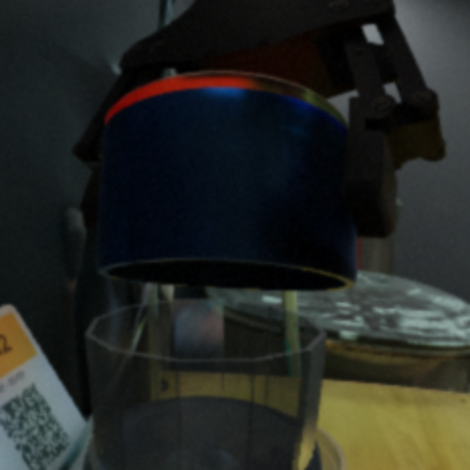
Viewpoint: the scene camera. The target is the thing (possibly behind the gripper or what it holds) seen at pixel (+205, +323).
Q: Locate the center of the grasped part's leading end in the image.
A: x=226, y=277
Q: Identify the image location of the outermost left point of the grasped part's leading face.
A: x=99, y=275
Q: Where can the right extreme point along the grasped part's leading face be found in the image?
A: x=351, y=288
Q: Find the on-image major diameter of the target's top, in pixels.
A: 237 px
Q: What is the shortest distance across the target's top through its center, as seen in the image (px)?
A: 63 px
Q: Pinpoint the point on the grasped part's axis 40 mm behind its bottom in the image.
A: x=226, y=127
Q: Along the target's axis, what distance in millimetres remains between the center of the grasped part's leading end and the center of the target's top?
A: 9.8 mm
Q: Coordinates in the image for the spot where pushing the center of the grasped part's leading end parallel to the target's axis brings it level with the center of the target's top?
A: x=226, y=316
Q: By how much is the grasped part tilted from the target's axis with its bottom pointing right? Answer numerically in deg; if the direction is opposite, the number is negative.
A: -2
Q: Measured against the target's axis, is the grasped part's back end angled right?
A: yes
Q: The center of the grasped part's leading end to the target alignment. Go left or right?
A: left
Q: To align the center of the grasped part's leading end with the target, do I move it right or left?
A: left
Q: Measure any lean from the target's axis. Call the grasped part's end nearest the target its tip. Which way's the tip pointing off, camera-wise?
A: Toward the camera.
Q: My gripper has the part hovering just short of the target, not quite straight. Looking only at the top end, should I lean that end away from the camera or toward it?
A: Toward the camera.
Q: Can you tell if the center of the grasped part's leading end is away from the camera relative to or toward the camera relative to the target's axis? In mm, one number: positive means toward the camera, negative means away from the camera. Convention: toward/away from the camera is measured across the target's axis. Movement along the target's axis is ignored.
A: -7.7
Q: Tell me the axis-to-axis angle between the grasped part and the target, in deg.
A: 16°
